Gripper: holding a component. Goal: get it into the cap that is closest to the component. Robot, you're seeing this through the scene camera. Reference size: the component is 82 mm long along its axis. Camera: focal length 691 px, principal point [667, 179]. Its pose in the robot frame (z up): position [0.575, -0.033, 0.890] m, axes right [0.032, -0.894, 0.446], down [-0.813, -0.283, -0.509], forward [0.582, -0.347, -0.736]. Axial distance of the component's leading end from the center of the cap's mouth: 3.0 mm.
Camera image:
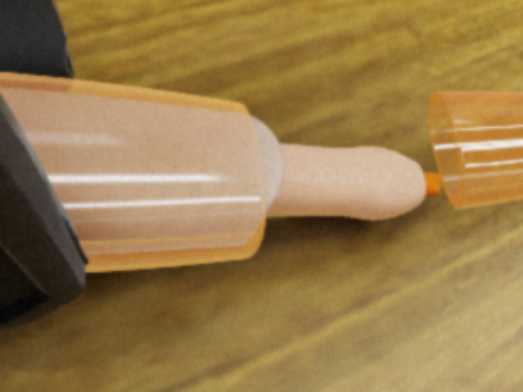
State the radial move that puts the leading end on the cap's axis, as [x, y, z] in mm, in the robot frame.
[7.7, 3.8, -1.2]

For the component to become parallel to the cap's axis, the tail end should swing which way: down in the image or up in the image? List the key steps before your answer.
Leading end at [442, 185]
50 mm back along its center line: [106, 175]
If it were straight, that would be at [103, 221]
The difference has a component of 46.1 px up in the image
At about 7.09 px/mm, that's 46.1 / 7.09 = 6.5 mm
Its tail end leans asin(6.5 / 50) = 7° that way, so its leading end points down in the image
Answer: Down

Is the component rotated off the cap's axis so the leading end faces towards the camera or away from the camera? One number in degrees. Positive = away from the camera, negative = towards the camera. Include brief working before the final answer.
If it were straight, the component would be seen about 74° from end-on
It's seen about 59° from end-on
Its tail end leans 74 - 59 = 15° towards the camera, so its leading end points away from the camera
Answer: 15

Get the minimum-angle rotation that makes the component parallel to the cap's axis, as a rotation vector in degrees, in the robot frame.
[-15, -7, -1]

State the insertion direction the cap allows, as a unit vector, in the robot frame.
[0.44, -0.90, 0.00]

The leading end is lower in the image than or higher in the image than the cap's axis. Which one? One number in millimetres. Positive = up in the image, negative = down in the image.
-6.8

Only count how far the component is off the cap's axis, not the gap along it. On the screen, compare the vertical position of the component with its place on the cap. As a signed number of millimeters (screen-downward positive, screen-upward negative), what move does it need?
-6.8 mm

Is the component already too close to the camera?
Yes

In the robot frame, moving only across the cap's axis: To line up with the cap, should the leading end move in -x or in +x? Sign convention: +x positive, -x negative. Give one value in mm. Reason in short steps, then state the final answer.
Move down in the image ≈ -6.8 mm, along [-0.78, -0.38, -0.50]
Move away from the camera ≈ 5.3 mm, along [0.45, 0.22, -0.87]
x: -6.8 × -0.78 + 5.3 × 0.45 = 7.7 mm
Answer: 7.7

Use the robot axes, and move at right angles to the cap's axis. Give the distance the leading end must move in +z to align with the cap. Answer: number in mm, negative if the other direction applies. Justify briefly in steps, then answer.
Move down in the image ≈ -6.8 mm, along [-0.78, -0.38, -0.50]
Move away from the camera ≈ 5.3 mm, along [0.45, 0.22, -0.87]
z: -6.8 × -0.5 + 5.3 × -0.87 = -1.2 mm
Answer: -1.2

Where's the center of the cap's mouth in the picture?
[445, 149]

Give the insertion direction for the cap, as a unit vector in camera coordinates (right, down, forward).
[0.82, -0.10, 0.56]

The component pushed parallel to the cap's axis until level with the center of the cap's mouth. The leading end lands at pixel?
[457, 183]

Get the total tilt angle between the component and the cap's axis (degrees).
16°

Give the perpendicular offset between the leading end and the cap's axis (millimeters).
8.7 mm
